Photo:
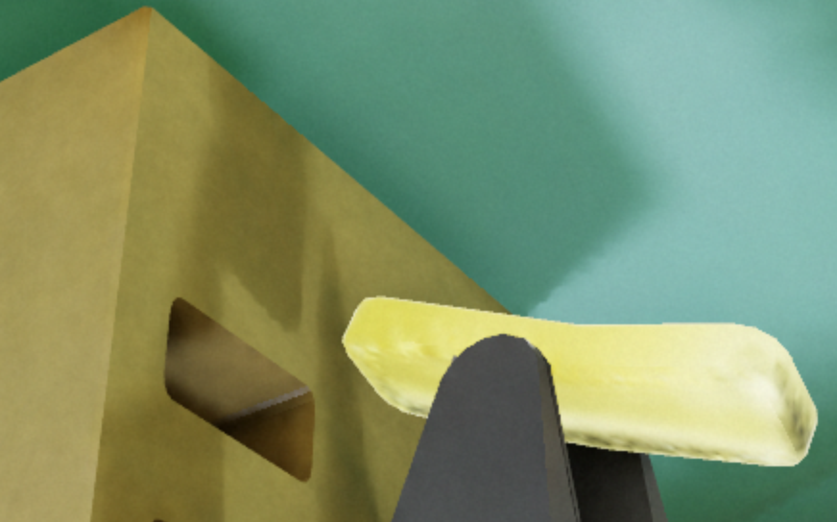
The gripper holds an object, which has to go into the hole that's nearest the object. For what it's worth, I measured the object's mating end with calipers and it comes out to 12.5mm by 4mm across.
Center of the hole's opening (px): [243, 392]
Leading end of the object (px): [369, 355]
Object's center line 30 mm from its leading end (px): [729, 399]
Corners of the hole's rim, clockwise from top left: [172, 291], [315, 391], [311, 488], [161, 393]
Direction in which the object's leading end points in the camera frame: [-0.83, -0.11, 0.54]
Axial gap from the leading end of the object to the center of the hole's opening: 10.4 mm
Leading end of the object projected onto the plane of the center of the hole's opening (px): [262, 395]
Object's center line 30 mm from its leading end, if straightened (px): [724, 222]
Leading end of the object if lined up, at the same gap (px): [351, 351]
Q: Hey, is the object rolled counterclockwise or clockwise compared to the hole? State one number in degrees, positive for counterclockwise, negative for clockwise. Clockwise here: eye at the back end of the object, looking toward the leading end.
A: -6
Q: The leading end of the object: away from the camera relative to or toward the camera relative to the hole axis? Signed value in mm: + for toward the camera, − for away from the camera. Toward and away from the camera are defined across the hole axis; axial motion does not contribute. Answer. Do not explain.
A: -2.3
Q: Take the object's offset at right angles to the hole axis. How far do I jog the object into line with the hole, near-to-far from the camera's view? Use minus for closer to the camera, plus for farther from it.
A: -2.3 mm
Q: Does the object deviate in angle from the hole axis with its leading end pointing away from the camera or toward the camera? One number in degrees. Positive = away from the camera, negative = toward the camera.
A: 9
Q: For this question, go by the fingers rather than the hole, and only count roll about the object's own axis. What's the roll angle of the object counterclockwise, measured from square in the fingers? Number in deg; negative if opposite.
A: -11
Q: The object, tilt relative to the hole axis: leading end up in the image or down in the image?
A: Up
